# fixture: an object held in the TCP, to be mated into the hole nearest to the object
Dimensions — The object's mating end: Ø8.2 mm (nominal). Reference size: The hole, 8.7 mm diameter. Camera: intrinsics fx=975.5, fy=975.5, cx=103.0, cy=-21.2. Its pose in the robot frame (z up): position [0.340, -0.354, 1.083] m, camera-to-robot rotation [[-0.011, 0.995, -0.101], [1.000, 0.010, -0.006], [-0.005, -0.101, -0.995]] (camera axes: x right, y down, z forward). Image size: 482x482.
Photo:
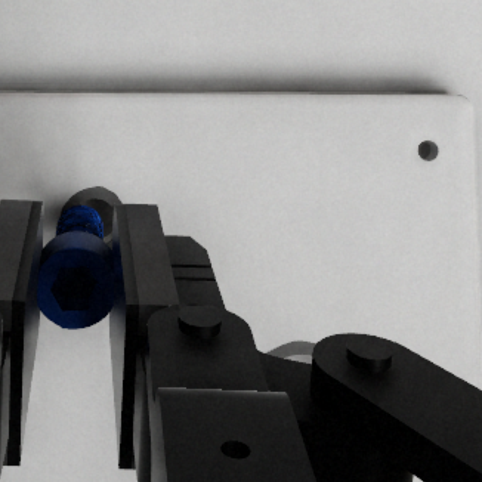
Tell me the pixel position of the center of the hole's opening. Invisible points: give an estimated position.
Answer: [94, 223]

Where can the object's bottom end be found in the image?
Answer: [80, 226]

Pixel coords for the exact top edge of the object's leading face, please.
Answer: [79, 204]

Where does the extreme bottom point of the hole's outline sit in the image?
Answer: [94, 247]

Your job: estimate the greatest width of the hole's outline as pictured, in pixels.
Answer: 49 px

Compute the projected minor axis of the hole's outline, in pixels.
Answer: 47 px

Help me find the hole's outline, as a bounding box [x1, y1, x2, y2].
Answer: [70, 198, 118, 247]

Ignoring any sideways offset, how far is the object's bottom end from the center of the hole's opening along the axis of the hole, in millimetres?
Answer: Hard to tell from nearly end-on: about 0 to 14 mm. A side view would help.

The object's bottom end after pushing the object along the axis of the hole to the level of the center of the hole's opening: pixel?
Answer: [80, 223]

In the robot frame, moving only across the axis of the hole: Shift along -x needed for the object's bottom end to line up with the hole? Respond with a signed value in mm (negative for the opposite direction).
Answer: 0.2

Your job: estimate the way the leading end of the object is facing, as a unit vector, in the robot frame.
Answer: [-0.19, -0.01, -0.98]

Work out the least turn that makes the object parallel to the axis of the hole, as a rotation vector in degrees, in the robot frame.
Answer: [0, -11, 0]

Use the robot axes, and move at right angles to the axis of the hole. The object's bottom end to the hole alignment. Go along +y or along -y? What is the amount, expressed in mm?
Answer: +y, 2.5 mm

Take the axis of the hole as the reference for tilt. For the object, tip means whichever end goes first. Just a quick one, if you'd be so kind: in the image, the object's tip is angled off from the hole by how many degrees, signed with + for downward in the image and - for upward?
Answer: -11°

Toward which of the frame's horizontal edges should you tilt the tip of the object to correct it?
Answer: Toward the bottom edge

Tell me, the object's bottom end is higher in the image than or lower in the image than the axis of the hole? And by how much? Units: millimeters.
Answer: Lower, 0.1 mm
